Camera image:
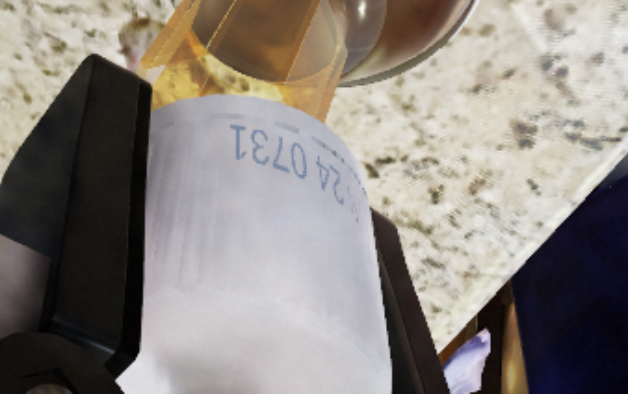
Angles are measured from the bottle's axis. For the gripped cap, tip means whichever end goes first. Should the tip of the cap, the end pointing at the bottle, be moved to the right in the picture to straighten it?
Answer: Yes

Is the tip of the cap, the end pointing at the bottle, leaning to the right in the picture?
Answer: No

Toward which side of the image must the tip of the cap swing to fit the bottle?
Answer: Right

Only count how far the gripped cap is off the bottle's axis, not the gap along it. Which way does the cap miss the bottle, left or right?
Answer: right

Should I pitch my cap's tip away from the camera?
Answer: No.

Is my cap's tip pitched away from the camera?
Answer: Yes.

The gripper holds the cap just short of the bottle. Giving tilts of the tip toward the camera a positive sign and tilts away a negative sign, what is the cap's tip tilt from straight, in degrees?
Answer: -5°
